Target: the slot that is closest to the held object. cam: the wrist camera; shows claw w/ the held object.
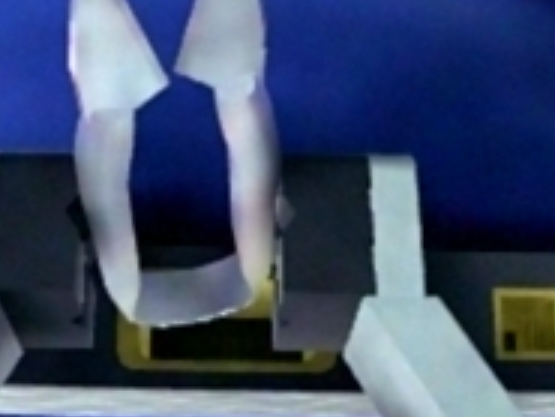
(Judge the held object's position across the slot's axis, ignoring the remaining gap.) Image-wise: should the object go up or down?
Down
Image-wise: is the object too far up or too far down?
Too far up
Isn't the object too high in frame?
Yes
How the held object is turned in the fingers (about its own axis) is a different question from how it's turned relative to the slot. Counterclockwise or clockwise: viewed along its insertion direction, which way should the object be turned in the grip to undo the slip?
It should be turned clockwise in the grip.
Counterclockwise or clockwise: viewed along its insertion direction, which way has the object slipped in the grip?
It has slipped counterclockwise in the grip.
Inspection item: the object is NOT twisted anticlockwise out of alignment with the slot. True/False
False
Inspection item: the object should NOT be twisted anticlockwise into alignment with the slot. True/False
True
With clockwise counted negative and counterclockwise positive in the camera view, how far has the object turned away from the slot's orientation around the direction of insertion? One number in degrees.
+11°
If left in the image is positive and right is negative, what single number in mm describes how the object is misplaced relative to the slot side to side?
+5.6 mm
